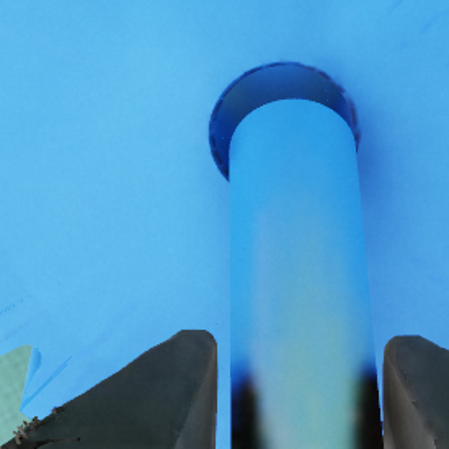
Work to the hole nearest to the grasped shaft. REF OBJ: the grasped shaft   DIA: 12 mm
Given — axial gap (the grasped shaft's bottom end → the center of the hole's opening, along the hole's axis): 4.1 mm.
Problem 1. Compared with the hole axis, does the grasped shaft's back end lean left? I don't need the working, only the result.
Yes
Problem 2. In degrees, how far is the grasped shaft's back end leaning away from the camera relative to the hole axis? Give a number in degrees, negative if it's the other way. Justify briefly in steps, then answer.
If it were straight, the grasped shaft would be seen about 20° from end-on
It's seen about 35° from end-on
Its back end leans 35 - 20 = 15° farther from the camera, so its leading end points closer to the camera
=> 15
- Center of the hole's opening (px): [284, 134]
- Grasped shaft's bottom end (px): [292, 148]
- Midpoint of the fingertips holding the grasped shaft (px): [300, 367]
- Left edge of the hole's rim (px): [214, 141]
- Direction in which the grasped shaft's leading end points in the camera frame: [-0.02, -0.60, 0.80]
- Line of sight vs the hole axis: 20 deg
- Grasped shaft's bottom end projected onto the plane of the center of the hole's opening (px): [290, 134]
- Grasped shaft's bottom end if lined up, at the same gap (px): [285, 148]
